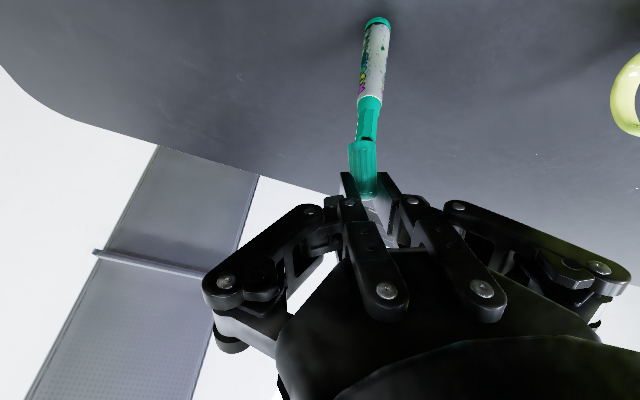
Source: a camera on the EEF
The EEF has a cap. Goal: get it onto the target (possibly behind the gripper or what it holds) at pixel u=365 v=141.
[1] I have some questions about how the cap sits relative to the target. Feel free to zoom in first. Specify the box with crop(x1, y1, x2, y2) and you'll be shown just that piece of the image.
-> crop(300, 110, 420, 230)
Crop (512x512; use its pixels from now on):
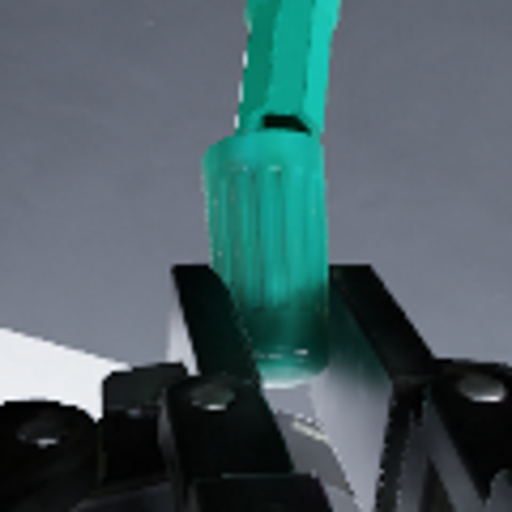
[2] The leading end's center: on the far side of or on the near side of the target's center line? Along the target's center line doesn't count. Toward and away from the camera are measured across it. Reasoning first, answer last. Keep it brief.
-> Leading end at (261,155), target at (277,135)
Gap along the axis ≈ 5.2 mm
Pushed straight on, it lands at (264,127)
Its miss has a component of 7.4 px to the near side
Scale that way ≈ 4.47 px/mm
Offset = 7.4 / 4.47 = 1.7 mm
Answer: Near side
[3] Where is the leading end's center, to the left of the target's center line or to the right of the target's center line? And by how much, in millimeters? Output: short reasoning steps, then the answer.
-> Leading end at (261,155), target at (277,135)
Gap along the axis ≈ 5.2 mm
Pushed straight on, it lands at (264,127)
Its miss has a component of 13.9 px left
Scale that way ≈ 6.94 px/mm
Offset = 13.9 / 6.94 = 2.0 mm
Answer: Left, 2.0 mm
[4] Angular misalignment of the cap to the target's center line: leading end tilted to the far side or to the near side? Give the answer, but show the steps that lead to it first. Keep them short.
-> If it were straight, the cap would be seen about 52° from end-on
It's seen about 65° from end-on
Its tail end leans 65 - 52 = 13° to the far side, so its leading end points to the near side
Answer: Near side
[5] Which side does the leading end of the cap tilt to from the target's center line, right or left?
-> Left
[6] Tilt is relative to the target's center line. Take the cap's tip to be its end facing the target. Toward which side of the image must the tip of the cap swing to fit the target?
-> Right
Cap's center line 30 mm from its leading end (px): (274,357)
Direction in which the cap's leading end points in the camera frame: [-0.02, -0.97, 0.25]
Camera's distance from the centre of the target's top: 17.7 cm
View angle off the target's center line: 51 degrees
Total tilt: 16 degrees
